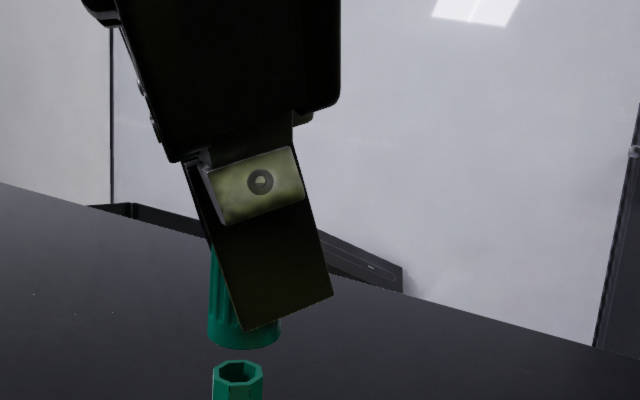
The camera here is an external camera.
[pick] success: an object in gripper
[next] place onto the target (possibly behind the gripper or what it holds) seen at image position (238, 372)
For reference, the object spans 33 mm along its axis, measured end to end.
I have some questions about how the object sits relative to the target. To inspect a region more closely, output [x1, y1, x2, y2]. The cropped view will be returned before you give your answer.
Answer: [170, 250, 320, 400]
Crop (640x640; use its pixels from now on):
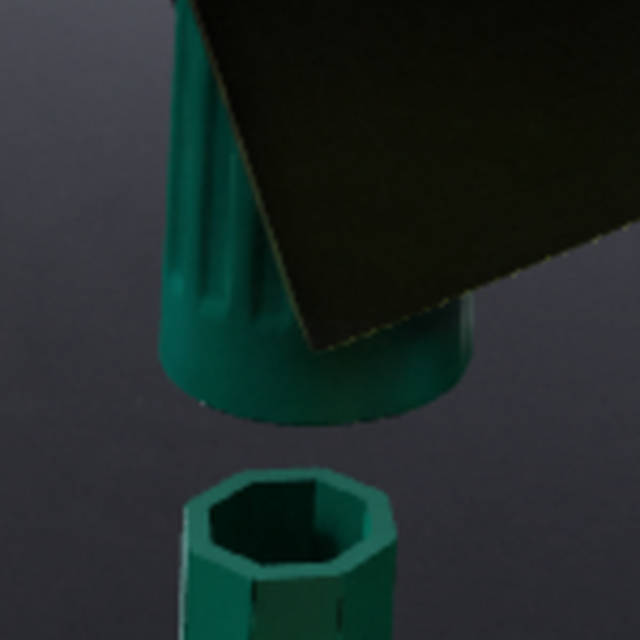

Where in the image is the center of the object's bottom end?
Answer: (319, 350)

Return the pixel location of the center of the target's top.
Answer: (290, 521)

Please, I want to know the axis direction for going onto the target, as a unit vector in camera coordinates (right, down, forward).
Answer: [-0.07, 0.98, 0.21]

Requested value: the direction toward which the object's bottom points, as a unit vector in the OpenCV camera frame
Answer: [-0.06, 0.97, 0.24]

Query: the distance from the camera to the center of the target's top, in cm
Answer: 14.2 cm

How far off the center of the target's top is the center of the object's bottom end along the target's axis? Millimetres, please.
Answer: 14.2 mm

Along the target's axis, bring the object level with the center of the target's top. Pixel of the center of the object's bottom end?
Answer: (308, 582)

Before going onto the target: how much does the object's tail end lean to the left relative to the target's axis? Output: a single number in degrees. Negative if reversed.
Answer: 1.0

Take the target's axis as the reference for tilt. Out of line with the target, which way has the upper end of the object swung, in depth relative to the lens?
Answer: Toward the lens

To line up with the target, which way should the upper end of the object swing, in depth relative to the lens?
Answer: Away from the lens

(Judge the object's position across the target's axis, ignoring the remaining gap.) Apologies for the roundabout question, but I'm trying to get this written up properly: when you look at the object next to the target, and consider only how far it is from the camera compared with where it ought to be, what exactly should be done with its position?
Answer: Move it farther from the camera
